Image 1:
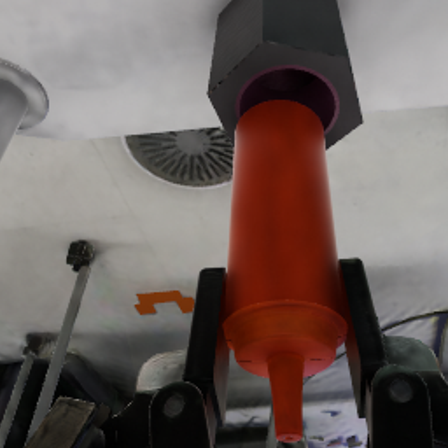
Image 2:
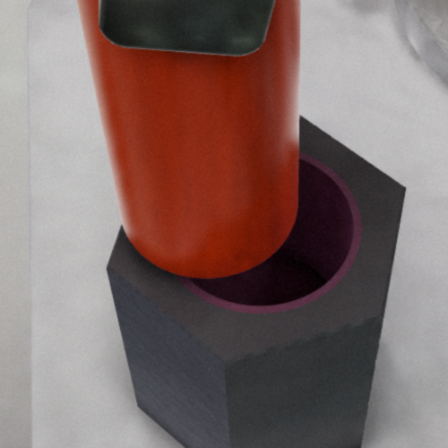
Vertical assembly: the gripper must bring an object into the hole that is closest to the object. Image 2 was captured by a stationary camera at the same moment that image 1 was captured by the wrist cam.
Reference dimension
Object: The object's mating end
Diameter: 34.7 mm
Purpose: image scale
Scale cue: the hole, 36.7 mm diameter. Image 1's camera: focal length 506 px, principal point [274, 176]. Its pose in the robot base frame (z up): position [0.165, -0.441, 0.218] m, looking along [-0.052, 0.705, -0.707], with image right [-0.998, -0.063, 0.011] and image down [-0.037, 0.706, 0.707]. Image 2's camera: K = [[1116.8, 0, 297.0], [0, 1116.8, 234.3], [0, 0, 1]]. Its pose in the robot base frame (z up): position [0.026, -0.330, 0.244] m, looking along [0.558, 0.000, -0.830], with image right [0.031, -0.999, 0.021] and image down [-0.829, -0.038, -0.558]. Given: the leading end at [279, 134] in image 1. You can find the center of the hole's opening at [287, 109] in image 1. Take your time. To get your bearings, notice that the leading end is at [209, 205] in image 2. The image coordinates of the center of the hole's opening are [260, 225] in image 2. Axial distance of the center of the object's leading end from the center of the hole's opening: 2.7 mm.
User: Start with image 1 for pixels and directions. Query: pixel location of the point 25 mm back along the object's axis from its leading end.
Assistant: [280, 179]
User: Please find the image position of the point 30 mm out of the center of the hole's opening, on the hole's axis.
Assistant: [289, 163]
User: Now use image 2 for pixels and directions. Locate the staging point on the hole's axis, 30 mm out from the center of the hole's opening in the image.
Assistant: [259, 128]
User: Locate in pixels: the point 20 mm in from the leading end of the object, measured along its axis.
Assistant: [203, 141]
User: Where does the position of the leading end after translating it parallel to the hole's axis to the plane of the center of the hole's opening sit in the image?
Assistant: [210, 213]
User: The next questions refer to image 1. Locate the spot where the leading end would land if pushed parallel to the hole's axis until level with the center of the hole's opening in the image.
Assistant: [279, 129]
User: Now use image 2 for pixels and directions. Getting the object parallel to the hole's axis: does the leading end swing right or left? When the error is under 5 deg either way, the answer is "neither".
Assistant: neither
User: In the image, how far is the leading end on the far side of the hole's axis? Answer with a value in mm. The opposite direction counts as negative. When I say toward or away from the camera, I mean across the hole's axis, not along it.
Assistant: 3.4
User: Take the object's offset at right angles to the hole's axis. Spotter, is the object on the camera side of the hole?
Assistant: No
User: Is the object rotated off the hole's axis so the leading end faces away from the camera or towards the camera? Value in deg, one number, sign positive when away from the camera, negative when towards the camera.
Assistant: 0.0
